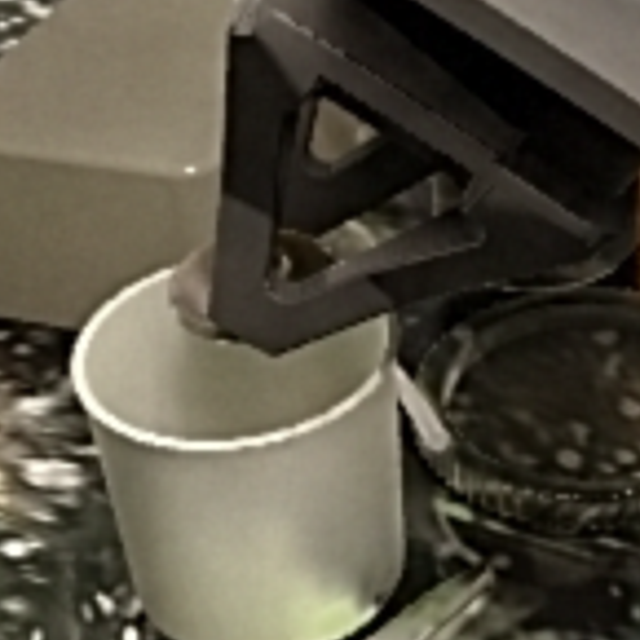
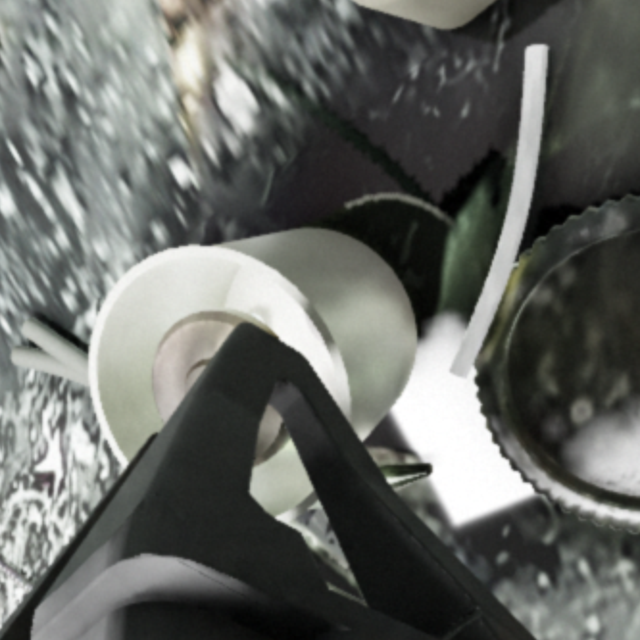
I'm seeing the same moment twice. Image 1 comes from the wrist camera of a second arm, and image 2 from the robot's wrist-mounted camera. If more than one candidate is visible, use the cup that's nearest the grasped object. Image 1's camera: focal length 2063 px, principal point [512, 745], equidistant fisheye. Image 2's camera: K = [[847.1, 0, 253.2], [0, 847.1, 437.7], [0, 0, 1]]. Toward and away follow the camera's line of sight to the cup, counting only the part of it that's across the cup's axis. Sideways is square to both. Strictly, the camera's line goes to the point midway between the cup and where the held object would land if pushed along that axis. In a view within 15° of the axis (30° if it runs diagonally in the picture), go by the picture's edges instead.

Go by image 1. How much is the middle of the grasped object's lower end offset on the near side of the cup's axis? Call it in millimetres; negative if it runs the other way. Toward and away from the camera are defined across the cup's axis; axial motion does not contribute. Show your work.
Image 1: leading end at [255, 295], cup at [235, 344]
Image 2: leading end at [230, 387], cup at [210, 396]
Let g be the gap along the axis, d the offset away from image 1's camera, and s the offset to the right in image 1
s ≈ 4.9 mm
In image 1 it looks 8.2 mm out along the axis: 0.81 g + 0.58 d = 8.2
In image 2 it looks -4.2 mm out along the axis: 0.56 g - 0.7 d - 0.44 s = -4.2
Solving: g = 5.1 mm, d = 7.0 mm
Answer: -7.0

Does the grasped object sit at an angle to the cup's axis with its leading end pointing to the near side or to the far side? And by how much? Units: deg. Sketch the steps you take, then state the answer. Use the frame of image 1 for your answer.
If it were straight, the grasped object would be seen about 55° from end-on
It's seen about 55° from end-on
Its rear end leans 55 - 55 = 0°
Answer: 0°

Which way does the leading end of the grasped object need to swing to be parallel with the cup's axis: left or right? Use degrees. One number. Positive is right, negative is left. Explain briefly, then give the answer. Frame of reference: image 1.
Leading end at [255, 295]
10 mm back along its center line: [247, 251]
If it were straight, that would be at [249, 250]
The difference has a component of 1.8 px left
At about 5.57 px/mm, that's 1.8 / 5.57 = 0.3 mm
Its rear end leans asin(0.3 / 10) = 2° that way, so its leading end points right
Answer: -2

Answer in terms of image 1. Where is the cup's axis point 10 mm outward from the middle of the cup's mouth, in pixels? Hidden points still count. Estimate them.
[228, 299]

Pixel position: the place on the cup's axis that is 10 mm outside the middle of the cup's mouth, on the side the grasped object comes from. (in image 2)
[185, 411]

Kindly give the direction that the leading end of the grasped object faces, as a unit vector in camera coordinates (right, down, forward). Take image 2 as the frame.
[0.47, -0.31, 0.83]

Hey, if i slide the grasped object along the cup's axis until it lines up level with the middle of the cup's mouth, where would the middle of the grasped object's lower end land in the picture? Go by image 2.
[242, 379]

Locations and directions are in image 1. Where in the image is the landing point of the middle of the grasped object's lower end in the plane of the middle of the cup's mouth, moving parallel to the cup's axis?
[258, 318]

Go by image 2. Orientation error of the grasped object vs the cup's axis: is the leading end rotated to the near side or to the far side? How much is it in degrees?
near side, 1°
